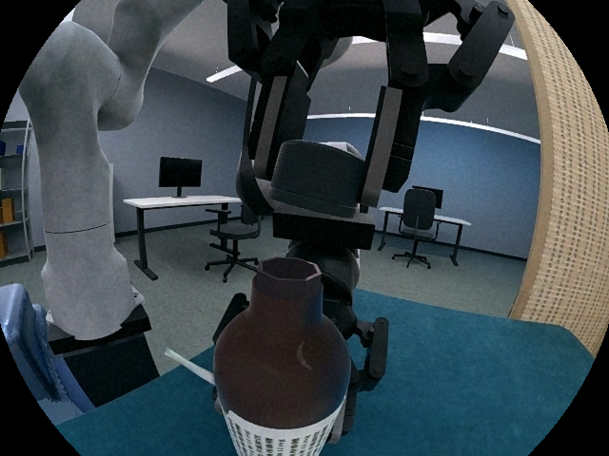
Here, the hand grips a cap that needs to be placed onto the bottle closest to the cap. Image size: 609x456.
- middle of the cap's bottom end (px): (311, 206)
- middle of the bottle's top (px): (288, 267)
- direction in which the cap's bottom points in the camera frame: [-0.24, 0.95, 0.18]
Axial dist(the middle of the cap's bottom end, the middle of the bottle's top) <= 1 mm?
no
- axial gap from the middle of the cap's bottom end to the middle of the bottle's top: 23 mm
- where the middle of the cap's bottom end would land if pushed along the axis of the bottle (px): (304, 270)
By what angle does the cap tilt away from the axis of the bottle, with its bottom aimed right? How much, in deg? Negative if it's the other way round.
-9
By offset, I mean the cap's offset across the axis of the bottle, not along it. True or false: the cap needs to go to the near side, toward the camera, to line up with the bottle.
False
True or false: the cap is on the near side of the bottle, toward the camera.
True
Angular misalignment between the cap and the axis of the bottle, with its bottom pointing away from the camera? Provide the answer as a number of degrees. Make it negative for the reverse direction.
0
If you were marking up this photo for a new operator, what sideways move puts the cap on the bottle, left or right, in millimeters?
Left, 6 mm
